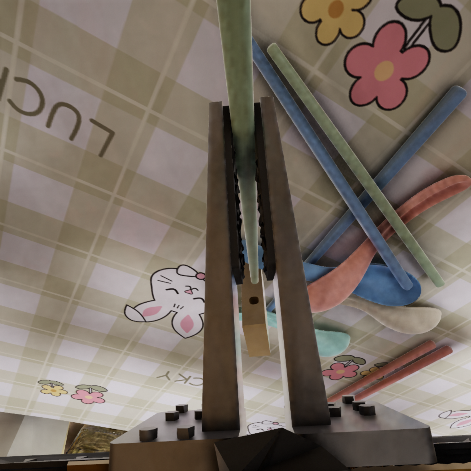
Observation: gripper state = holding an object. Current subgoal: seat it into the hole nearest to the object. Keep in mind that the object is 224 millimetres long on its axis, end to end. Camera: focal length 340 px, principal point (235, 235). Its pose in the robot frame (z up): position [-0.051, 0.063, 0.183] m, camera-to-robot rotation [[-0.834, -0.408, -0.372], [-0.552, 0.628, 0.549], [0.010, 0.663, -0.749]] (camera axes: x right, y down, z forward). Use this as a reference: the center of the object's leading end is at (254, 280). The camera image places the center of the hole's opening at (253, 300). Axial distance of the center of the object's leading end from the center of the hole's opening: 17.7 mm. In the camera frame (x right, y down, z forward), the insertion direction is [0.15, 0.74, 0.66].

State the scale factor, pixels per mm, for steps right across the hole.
1.5
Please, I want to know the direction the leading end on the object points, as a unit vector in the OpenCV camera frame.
[0.08, 0.46, 0.88]
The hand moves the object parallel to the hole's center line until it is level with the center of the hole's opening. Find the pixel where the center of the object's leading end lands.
(257, 297)
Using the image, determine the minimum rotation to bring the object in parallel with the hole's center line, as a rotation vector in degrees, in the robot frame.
[15, 14, 3]
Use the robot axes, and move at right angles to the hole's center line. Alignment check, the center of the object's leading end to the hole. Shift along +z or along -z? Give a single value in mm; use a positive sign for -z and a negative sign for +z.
-2.0
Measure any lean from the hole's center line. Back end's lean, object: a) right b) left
a
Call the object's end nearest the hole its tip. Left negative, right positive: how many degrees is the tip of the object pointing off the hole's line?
-2°
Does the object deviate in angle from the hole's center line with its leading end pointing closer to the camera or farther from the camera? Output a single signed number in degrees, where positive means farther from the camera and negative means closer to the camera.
+21
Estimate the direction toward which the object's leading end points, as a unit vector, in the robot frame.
[-0.58, 0.73, -0.35]
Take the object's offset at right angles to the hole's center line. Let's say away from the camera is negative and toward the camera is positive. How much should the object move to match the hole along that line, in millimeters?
+1.7 mm
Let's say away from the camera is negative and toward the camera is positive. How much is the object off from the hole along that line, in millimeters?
-1.7 mm
